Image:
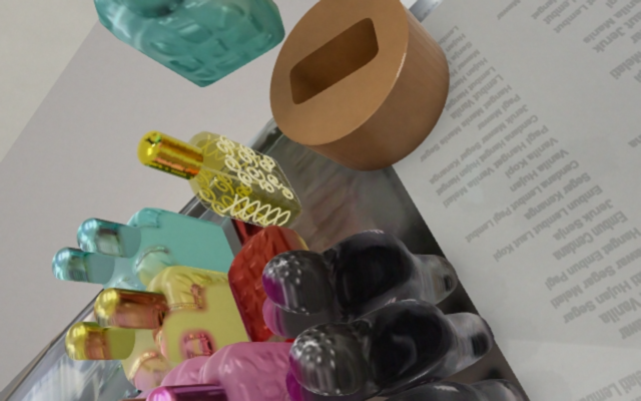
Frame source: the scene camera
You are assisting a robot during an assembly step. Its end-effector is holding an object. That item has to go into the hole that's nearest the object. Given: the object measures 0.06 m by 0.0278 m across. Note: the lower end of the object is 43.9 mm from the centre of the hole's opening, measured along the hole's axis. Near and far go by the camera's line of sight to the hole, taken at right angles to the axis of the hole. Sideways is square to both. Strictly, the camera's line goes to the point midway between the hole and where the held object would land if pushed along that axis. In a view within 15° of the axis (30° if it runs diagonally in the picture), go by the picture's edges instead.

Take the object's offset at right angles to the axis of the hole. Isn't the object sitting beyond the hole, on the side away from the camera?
Yes
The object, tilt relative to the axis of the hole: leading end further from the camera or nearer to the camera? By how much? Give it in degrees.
13° further
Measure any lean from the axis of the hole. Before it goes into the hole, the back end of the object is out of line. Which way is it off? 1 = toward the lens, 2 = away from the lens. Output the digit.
1
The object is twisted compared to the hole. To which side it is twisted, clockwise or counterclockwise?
Counterclockwise
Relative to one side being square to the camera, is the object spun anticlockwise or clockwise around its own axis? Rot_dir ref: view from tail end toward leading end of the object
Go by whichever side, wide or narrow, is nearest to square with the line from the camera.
Clockwise
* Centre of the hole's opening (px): (330, 62)
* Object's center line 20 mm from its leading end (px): (215, 29)
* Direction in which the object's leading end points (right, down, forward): [0.44, 0.18, 0.88]
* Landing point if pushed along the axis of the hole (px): (291, 81)
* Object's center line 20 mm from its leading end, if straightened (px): (209, 29)
